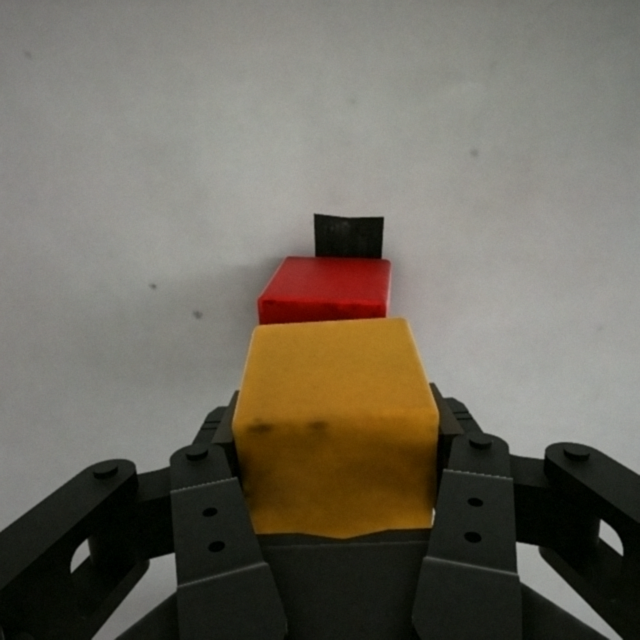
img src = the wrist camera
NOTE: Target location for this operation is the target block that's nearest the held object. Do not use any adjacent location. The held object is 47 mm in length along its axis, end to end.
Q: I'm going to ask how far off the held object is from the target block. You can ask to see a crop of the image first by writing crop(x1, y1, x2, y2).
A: crop(150, 170, 520, 540)
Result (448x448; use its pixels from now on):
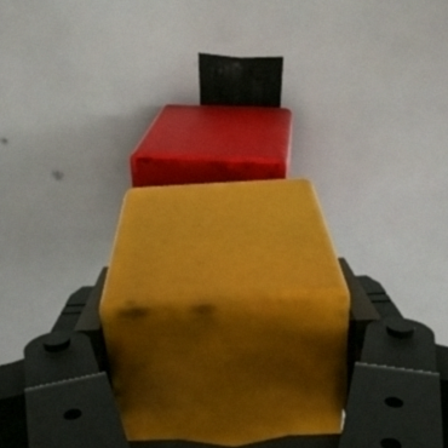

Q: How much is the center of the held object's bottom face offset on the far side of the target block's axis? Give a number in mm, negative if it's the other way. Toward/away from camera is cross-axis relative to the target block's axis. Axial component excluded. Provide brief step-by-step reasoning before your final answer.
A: Leading end at x=222, y=256, target block at x=207, y=229
Gap along the axis ≈ 21.4 mm
Pushed straight on, it lands at x=232, y=216
Its miss has a component of 19.3 px towards the camera
Scale that way ≈ 2.79 px/mm
Offset = 19.3 / 2.79 = 6.9 mm
So: -6.9

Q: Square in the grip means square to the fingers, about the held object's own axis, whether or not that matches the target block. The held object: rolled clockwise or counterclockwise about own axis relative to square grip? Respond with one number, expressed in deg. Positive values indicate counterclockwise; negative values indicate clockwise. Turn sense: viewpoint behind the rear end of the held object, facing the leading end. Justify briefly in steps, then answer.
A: Across its leading end, its midline runs from x=136, y=261 to x=309, y=251
Square in the fingers, that would run from x=136, y=260 to x=309, y=253
So it's rolled about 1° counterclockwise
So: 1

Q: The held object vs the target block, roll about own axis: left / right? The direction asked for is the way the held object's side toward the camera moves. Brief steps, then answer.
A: Across its leading end, its midline runs from x=136, y=261 to x=309, y=251
Matched to the target block, that would run from x=136, y=259 to x=308, y=254
So it's rolled about 2° left
So: Left

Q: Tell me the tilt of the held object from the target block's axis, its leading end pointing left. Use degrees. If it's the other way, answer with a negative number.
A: 10
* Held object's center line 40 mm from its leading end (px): x=228, y=366
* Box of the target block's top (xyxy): [127, 156, 285, 297]
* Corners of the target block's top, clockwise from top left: x=127, y=156, x=285, y=163, x=280, y=297, x=140, y=286
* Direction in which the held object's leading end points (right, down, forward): [-0.01, -0.47, 0.88]
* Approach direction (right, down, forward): [0.16, -0.45, 0.88]
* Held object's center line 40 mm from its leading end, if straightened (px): x=195, y=362
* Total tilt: 10°
